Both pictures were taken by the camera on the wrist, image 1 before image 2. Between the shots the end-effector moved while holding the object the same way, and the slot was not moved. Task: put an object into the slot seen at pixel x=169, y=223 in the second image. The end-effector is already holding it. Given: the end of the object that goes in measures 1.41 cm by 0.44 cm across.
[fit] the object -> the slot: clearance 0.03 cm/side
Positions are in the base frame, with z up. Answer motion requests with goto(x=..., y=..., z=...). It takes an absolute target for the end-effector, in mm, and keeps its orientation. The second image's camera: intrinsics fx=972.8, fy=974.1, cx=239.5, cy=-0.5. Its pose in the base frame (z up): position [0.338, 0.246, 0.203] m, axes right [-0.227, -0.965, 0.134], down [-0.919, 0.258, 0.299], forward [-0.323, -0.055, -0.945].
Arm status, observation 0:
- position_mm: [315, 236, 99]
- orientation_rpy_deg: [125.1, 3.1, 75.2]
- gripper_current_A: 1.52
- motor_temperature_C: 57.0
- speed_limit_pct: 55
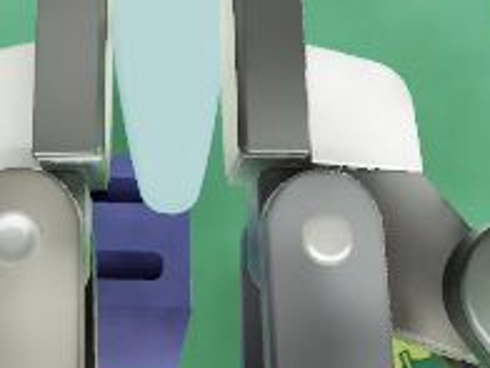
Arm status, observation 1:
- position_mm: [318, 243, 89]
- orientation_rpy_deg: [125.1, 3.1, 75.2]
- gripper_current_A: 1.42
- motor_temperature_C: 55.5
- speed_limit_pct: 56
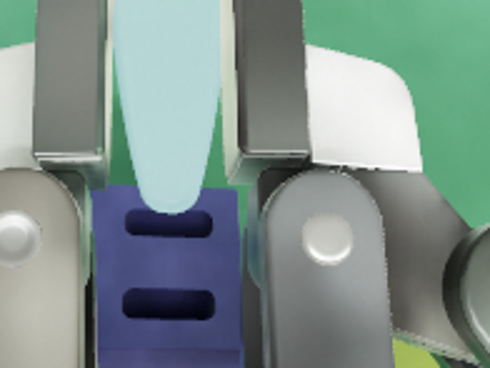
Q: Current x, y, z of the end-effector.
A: [318, 243, 89]
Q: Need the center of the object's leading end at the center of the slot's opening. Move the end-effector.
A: goto(x=316, y=244, z=91)
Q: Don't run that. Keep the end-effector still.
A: goto(x=318, y=243, z=89)
